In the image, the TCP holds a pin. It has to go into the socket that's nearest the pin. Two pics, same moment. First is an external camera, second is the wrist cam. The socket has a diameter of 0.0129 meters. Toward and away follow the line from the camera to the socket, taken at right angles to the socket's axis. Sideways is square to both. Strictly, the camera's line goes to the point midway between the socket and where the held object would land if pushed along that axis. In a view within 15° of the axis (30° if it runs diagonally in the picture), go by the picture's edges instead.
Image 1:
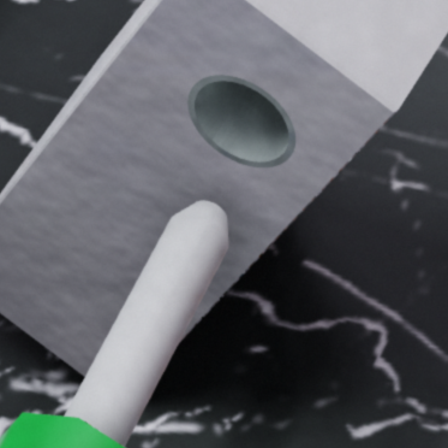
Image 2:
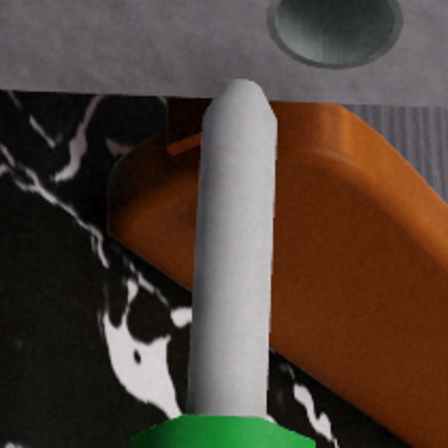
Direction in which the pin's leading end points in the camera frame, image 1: [0.38, -0.68, 0.62]
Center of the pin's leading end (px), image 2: (241, 90)
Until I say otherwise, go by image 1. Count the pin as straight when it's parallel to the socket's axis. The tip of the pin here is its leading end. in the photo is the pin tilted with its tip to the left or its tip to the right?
left
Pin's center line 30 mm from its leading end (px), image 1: (117, 388)
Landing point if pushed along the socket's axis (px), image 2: (244, 44)
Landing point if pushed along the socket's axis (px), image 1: (233, 178)
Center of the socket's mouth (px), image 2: (334, 21)
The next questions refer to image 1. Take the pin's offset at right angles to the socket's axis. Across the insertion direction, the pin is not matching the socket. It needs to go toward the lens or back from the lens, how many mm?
Toward the lens, 10.1 mm.
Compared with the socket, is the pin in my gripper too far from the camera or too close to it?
It's too far from the camera.
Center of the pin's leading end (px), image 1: (210, 212)
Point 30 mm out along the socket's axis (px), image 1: (130, 284)
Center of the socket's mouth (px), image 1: (241, 121)
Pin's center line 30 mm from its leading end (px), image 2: (229, 338)
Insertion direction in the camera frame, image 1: [0.45, -0.64, 0.62]
